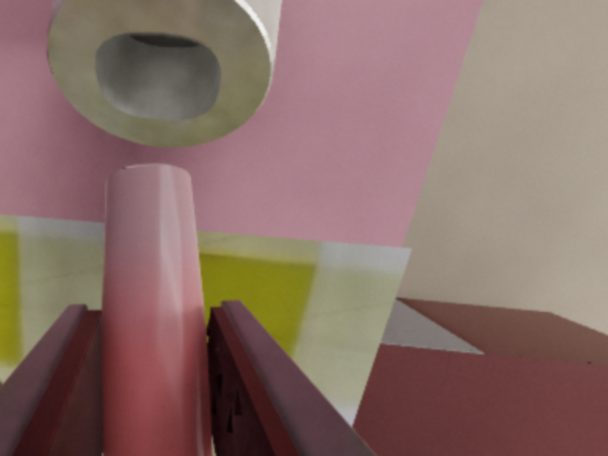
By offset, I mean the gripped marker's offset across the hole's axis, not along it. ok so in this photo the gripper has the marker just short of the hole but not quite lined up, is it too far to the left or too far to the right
too far to the right
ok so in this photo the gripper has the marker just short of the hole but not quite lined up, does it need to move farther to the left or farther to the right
farther to the left
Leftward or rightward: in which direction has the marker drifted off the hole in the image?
Rightward
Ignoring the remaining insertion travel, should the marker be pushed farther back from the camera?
No.
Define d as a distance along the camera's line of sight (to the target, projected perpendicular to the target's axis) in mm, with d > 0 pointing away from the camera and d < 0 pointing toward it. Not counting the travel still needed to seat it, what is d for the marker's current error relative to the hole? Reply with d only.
5.9
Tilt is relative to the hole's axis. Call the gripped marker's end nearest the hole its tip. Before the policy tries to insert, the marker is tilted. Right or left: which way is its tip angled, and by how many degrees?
Left, 10 degrees
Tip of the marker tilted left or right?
Left
